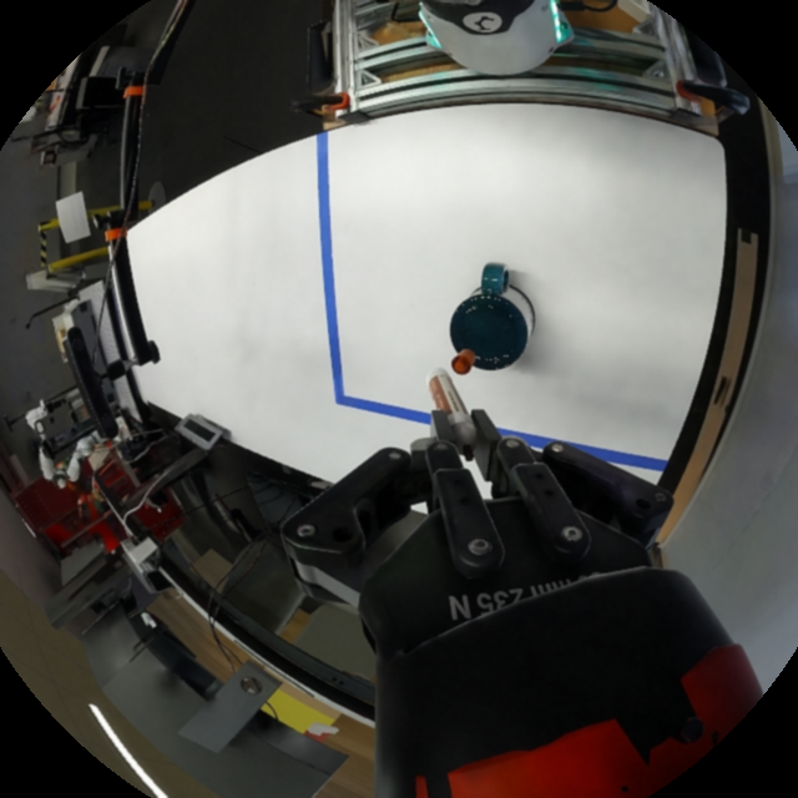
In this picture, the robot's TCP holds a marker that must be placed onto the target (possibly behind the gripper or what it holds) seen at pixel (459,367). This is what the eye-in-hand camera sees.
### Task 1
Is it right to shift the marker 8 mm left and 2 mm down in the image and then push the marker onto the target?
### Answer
Not yet. That move goes the wrong way. Tilt the marker's back end 26° left and 7° down in the image, pivoting on its leading end. Move the marker 8 mm right and 2 mm down in the image. Then guide it straight on.
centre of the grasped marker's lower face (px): [437, 378]
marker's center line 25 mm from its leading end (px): [442, 390]
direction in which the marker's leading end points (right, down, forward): [-0.02, -0.37, 0.93]
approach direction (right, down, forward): [0.43, -0.44, 0.79]
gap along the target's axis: 34 mm
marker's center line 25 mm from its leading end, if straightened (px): [426, 392]
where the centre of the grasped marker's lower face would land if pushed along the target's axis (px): [450, 363]
